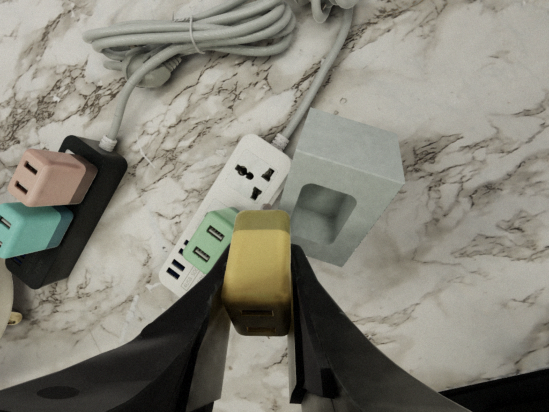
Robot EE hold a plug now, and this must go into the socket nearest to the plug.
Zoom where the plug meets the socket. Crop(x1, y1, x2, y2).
crop(120, 40, 420, 340)
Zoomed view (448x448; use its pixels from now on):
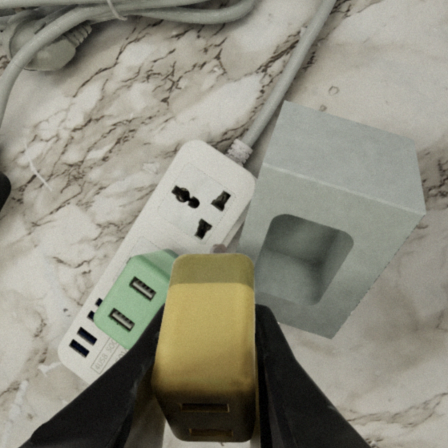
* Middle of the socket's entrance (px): (297, 264)
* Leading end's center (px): (220, 256)
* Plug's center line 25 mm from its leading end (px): (216, 310)
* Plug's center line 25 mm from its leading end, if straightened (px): (201, 307)
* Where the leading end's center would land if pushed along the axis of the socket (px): (223, 247)

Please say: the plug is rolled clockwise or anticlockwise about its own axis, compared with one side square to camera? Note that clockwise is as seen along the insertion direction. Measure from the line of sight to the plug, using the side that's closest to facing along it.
Anticlockwise

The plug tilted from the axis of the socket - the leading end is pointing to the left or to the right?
Left

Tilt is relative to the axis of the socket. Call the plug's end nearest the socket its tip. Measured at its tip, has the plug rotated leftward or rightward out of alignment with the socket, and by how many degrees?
Leftward, 12°

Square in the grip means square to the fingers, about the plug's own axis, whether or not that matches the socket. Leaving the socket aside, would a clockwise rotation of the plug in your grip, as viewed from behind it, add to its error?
No

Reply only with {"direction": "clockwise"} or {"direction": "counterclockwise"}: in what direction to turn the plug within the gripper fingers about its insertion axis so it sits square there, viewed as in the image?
{"direction": "clockwise"}

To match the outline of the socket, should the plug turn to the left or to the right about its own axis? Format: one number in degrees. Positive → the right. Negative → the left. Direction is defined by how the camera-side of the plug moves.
14

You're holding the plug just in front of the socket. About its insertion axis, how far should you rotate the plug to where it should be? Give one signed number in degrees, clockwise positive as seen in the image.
+14°

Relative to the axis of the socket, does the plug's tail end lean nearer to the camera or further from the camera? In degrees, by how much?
0 deg
